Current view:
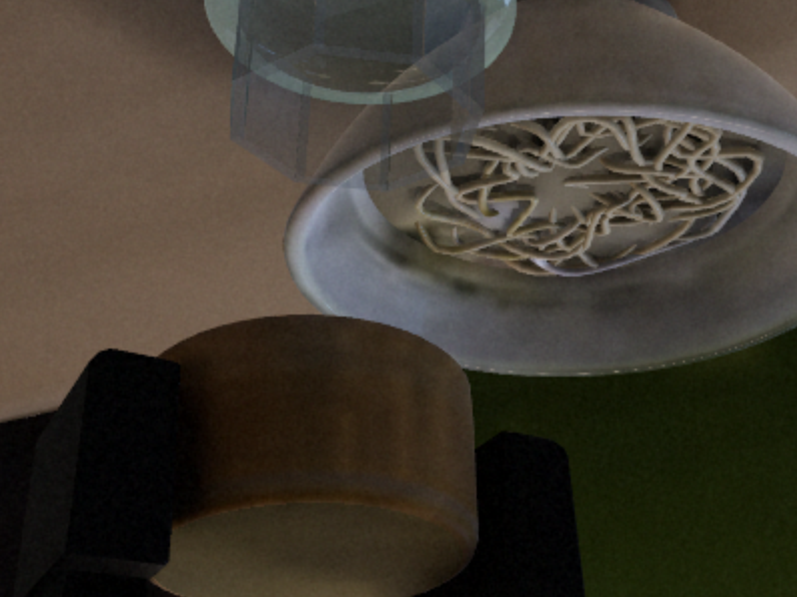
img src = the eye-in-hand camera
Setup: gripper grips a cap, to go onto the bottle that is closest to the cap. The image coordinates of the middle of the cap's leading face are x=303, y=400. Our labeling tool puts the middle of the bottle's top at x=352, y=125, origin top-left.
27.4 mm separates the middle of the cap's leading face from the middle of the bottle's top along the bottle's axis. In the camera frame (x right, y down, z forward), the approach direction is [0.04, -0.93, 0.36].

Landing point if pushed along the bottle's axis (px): x=321, y=150
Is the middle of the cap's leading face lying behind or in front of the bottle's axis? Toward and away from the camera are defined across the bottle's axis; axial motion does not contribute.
Behind
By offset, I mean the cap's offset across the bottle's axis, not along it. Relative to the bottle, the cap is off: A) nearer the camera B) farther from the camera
B
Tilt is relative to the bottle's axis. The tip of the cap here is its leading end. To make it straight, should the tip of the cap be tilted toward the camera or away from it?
The tip should be tilted 8° toward the camera.
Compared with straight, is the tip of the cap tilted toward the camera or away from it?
The tip is tilted 8° away from the camera.
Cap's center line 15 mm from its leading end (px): x=305, y=550
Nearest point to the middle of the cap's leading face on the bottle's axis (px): x=336, y=383
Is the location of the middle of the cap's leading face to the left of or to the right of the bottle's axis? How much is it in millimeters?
Left, 2.9 mm
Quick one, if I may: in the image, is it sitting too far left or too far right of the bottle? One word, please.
left
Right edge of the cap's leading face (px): x=468, y=399
